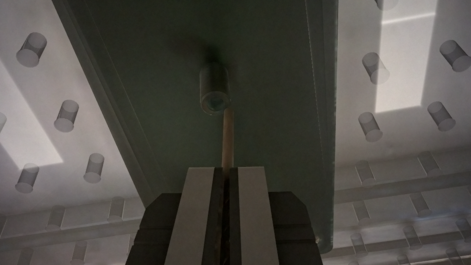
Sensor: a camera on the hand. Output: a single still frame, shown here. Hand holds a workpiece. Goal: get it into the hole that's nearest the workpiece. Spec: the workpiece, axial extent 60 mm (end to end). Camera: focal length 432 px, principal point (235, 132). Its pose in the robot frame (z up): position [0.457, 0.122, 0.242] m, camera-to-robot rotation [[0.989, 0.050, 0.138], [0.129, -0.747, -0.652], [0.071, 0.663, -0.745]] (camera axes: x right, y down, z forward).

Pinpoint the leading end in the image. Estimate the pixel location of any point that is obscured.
(228, 111)

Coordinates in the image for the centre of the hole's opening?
(215, 104)

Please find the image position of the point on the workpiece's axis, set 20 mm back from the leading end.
(227, 159)

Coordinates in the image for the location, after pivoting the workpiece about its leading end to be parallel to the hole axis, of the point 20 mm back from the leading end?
(234, 167)

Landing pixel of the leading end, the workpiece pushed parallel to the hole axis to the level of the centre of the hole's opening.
(228, 106)

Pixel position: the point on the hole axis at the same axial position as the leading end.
(216, 109)

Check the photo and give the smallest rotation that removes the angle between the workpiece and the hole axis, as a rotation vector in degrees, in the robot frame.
[7, 5, 0]

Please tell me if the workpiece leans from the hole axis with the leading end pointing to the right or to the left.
Right

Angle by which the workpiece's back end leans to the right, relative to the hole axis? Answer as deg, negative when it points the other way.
-4

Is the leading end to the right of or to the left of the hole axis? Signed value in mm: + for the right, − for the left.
3

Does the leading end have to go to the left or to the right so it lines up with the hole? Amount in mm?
3 mm left

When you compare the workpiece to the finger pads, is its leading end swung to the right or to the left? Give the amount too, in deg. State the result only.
0°

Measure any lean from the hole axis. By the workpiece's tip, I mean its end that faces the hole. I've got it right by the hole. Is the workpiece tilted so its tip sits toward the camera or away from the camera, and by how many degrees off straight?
Tip away from the camera, 7°

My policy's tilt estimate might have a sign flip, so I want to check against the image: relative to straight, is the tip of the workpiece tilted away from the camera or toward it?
The tip is tilted away from the camera.

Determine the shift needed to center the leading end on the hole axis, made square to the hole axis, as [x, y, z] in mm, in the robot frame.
[-3.4, 0.4, 0.0]

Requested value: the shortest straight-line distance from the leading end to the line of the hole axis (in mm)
3
